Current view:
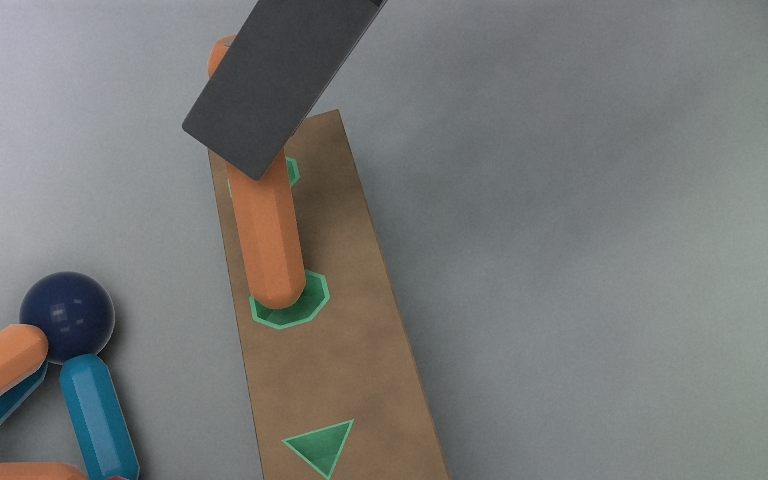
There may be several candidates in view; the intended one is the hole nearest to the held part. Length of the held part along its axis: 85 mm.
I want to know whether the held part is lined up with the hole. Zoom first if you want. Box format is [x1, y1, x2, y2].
[170, 150, 380, 360]
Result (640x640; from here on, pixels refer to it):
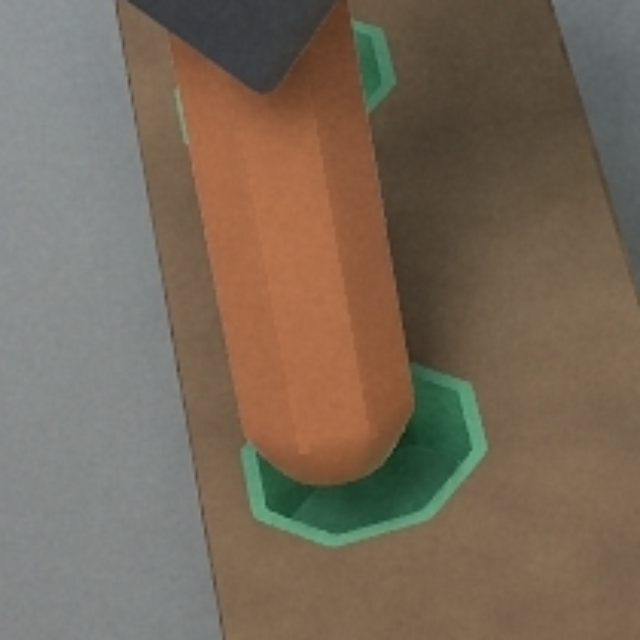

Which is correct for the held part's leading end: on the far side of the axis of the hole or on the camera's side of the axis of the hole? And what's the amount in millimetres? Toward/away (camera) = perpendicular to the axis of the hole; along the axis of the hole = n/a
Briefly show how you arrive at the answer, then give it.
Leading end at (335, 457), hole at (363, 449)
Gap along the axis ≈ 1.6 mm
Pushed straight in, it lands at (339, 468)
Its miss has a component of 9.0 px towards the camera
Scale that way ≈ 6.83 px/mm
Offset = 9.0 / 6.83 = 1.3 mm
So: Camera's side, 1.3 mm

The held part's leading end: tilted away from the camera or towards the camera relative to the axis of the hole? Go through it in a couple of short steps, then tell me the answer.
Leading end at (335, 457)
30 mm back along its center line: (289, 196)
If it were straight, that would be at (258, 241)
The difference has a component of 39.6 px away from the camera
At about 6.69 px/mm, that's 39.6 / 6.69 = 5.9 mm
Its back end leans asin(5.9 / 30) = 11° that way, so its leading end points towards the camera
So: Towards

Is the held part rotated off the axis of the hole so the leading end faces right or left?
Left
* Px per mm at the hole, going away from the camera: 6.8
